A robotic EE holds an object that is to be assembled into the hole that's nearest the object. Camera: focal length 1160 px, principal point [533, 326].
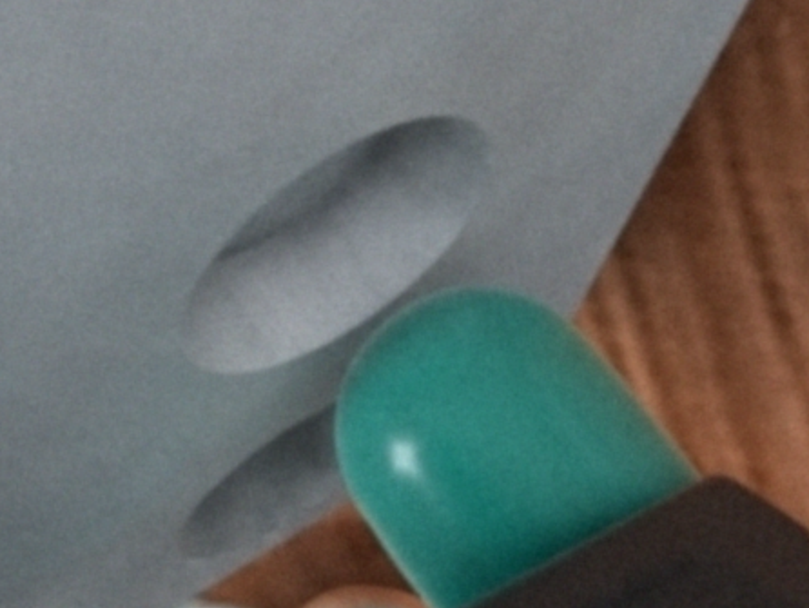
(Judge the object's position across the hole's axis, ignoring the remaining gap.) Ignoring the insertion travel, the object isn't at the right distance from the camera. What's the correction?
Bring it closer to the camera.

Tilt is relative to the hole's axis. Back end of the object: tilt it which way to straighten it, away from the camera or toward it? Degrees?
Toward the camera, 15°

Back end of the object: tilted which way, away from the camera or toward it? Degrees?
Away from the camera, 15°

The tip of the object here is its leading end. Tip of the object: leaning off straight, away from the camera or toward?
Toward
